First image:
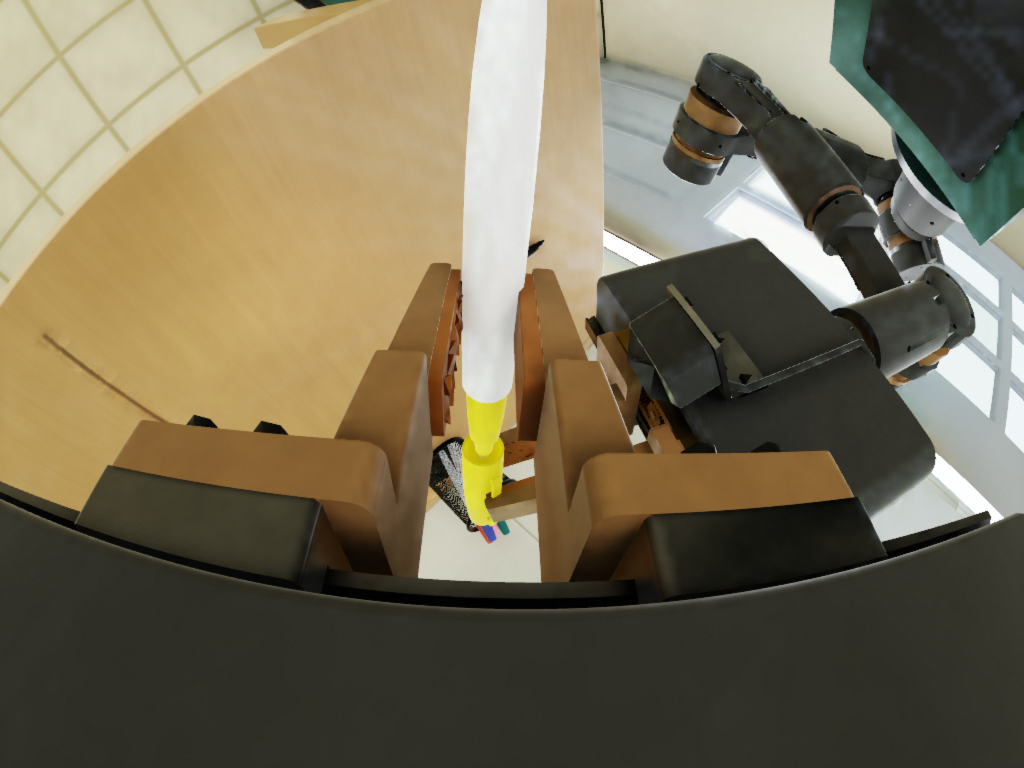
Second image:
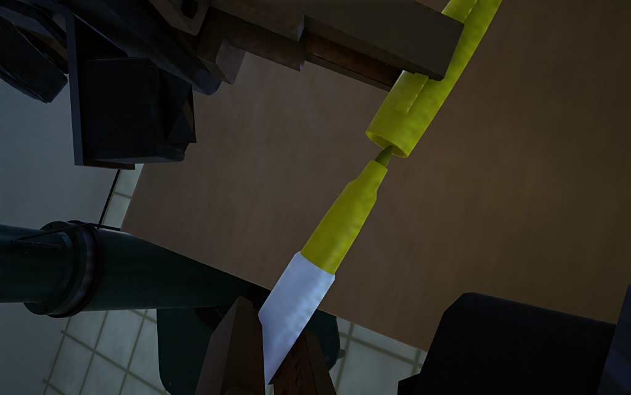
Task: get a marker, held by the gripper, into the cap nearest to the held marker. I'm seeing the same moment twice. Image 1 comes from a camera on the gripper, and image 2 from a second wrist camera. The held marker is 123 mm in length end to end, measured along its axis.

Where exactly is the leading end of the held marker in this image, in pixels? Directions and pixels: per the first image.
(483, 458)

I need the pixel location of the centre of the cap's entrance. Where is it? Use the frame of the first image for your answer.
(483, 448)

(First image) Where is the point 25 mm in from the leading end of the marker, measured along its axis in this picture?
(485, 410)

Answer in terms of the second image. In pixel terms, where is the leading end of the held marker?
(391, 145)

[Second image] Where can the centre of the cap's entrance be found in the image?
(386, 144)

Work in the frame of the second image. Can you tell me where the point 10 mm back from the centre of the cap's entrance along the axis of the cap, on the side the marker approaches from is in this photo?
(366, 176)

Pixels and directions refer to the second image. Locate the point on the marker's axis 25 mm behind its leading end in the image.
(339, 227)

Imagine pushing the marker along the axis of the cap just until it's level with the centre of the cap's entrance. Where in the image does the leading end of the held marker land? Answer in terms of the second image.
(391, 145)

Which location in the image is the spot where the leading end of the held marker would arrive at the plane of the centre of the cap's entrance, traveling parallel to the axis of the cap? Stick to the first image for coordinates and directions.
(483, 458)

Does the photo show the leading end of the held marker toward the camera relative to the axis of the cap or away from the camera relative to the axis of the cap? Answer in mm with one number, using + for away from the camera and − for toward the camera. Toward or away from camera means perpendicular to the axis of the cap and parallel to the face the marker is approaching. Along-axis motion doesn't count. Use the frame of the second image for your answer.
-3.5

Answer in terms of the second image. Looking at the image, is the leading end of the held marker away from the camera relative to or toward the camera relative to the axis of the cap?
toward

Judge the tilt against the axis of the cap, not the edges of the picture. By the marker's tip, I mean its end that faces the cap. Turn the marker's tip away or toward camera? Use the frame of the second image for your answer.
toward

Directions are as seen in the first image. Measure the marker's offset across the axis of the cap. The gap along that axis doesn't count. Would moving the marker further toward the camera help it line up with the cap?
No

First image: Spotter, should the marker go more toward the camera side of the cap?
No

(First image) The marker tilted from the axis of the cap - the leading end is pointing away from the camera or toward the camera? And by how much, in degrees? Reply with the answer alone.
1° away

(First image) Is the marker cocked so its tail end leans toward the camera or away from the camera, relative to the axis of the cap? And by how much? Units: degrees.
1° toward
